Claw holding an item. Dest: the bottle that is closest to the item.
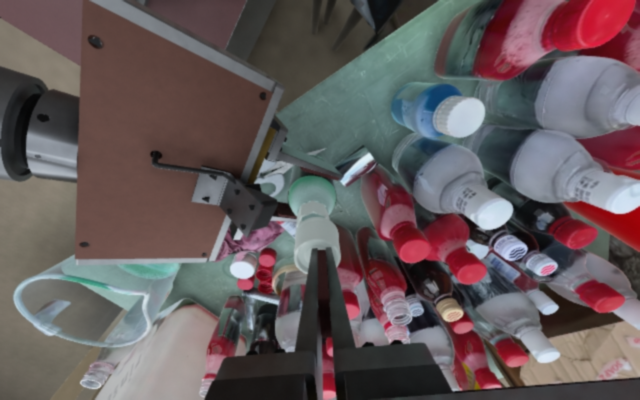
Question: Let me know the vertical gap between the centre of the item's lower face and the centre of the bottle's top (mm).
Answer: 9.0

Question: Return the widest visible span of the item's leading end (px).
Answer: 43

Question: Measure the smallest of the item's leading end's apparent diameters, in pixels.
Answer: 36

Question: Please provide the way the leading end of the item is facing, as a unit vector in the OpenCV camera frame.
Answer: [-0.03, -0.43, 0.90]

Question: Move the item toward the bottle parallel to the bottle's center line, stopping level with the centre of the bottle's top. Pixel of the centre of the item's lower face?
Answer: (316, 227)

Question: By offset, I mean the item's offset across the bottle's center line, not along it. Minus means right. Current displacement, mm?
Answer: -2.3 mm

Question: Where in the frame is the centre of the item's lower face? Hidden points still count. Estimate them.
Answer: (316, 234)

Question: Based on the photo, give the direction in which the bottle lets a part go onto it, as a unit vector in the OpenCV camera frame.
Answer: [-0.05, -0.47, 0.88]

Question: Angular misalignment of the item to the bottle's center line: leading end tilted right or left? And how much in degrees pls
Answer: 1° right

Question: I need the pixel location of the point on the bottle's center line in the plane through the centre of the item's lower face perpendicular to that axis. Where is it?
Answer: (313, 233)

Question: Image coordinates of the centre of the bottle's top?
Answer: (313, 226)

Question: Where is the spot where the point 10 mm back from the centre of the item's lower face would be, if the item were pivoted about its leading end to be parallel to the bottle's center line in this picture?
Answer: (317, 243)

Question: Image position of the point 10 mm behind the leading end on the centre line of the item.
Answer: (317, 243)
